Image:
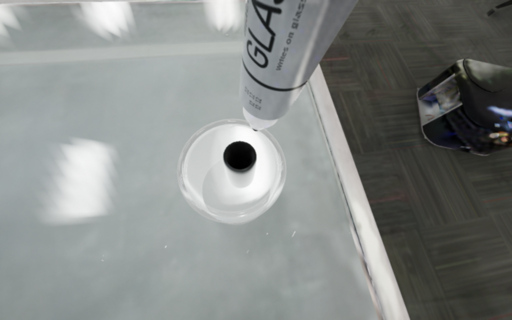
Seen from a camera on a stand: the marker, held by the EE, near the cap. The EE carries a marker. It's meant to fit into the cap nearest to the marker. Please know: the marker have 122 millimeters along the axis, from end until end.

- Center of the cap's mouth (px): [239, 155]
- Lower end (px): [255, 129]
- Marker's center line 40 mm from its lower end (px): [282, 47]
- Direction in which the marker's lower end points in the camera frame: [-0.14, 0.24, 0.96]
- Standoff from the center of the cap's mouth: 14.1 mm
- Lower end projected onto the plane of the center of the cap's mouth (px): [253, 143]

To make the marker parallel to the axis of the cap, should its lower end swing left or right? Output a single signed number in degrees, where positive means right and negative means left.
4

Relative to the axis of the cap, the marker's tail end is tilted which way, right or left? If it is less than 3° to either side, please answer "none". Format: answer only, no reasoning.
Right

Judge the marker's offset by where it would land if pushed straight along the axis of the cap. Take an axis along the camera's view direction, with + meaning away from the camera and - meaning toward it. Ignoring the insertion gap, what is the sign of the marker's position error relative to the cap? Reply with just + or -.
+

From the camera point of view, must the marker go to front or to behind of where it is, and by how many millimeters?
To front, 6.9 mm

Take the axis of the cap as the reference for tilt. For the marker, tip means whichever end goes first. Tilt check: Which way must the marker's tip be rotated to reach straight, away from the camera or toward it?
The tip must be rotated 5° toward the camera.

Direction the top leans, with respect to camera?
Toward the camera.
